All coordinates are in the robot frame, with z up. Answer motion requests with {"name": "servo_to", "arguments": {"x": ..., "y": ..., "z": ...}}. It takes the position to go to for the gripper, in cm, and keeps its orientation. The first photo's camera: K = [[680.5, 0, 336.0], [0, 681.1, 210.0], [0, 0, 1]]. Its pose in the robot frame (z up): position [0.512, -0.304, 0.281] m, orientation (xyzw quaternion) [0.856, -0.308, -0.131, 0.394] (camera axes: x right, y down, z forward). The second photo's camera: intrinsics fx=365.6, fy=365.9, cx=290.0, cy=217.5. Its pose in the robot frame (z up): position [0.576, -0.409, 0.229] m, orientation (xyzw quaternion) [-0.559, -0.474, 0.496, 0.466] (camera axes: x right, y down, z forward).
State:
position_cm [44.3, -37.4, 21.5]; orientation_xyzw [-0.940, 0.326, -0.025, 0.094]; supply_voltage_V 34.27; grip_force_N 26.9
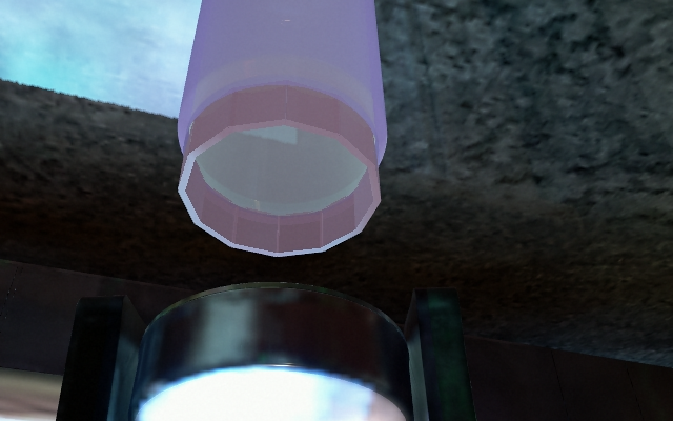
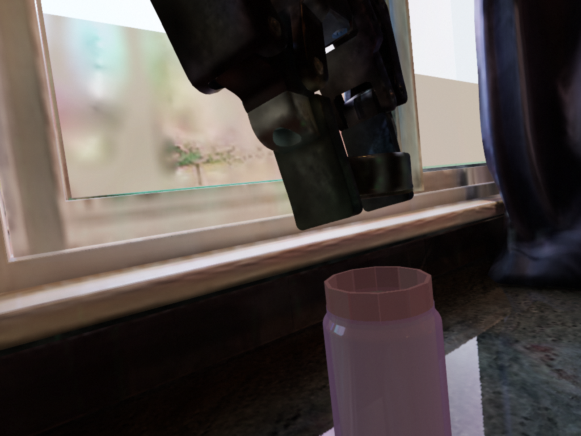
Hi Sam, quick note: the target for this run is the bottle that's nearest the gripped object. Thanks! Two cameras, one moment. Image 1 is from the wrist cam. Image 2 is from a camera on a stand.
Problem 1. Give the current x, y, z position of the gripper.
[44.3, -37.4, 21.5]
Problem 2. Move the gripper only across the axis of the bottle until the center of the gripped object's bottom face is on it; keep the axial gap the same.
{"name": "servo_to", "arguments": {"x": 44.7, "y": -36.9, "z": 21.5}}
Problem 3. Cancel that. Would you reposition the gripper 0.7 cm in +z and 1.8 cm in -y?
{"name": "servo_to", "arguments": {"x": 44.3, "y": -39.2, "z": 22.2}}
